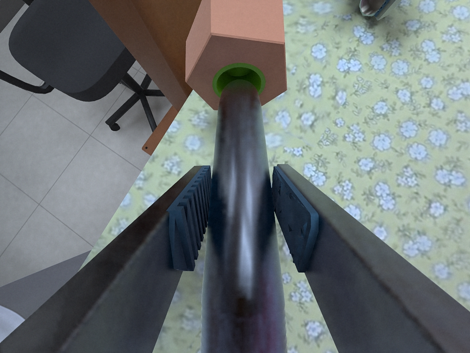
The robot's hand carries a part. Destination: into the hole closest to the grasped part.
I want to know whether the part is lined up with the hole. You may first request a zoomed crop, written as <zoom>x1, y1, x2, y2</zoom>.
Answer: <zoom>140, 10, 360, 230</zoom>
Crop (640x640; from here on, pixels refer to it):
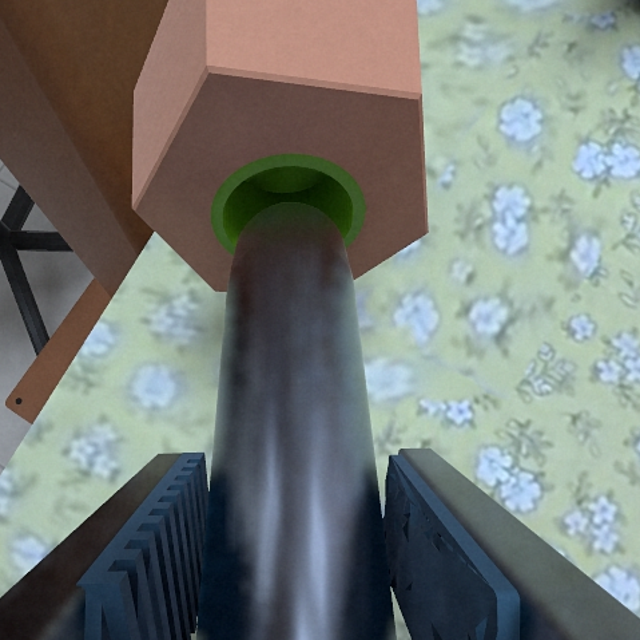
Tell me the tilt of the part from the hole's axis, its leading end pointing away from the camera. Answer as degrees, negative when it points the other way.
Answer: 21
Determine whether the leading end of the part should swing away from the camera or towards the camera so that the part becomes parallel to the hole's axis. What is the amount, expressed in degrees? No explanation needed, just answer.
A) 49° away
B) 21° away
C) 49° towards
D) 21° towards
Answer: D
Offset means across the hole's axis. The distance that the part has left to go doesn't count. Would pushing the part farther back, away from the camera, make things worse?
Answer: No
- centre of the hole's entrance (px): (287, 223)
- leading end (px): (289, 256)
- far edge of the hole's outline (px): (288, 264)
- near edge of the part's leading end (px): (288, 198)
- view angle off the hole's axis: 52°
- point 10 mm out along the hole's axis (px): (288, 256)
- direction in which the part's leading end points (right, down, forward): [0.00, -0.90, 0.44]
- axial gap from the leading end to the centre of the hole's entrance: 11.3 mm
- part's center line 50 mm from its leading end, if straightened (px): (293, 436)
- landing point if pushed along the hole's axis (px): (288, 218)
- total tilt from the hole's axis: 21°
